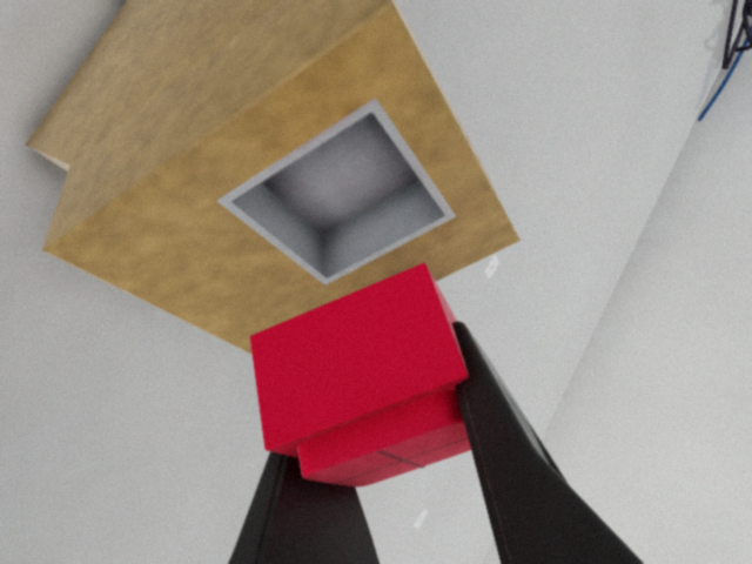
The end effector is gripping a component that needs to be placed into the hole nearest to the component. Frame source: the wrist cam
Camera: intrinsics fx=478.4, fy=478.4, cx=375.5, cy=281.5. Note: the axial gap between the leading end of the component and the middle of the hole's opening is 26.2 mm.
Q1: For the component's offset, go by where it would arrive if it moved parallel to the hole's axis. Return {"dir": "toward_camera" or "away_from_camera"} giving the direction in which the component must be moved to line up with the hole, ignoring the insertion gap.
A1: {"dir": "toward_camera"}
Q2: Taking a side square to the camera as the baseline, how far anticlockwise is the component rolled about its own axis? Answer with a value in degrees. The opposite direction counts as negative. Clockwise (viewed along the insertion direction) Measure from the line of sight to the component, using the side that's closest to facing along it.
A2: 14
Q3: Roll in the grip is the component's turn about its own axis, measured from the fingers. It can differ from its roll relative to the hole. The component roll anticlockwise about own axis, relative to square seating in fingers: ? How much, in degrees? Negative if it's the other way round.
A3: -10
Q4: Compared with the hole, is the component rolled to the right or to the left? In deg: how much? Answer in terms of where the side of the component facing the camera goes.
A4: right, 9°
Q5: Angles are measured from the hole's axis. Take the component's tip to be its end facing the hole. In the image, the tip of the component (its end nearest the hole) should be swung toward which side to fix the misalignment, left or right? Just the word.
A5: right
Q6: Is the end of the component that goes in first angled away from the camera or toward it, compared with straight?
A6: toward
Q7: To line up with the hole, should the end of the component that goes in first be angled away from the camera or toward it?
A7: away
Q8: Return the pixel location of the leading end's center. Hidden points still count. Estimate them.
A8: (368, 332)
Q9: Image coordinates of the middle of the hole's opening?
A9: (345, 209)
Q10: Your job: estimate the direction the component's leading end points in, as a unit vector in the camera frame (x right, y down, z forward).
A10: [-0.25, -0.82, 0.51]
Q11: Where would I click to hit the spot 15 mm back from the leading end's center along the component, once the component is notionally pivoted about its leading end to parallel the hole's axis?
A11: (382, 406)
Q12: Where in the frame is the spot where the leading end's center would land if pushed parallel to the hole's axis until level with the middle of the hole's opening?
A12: (348, 233)
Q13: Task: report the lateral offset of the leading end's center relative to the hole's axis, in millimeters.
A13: 7 mm
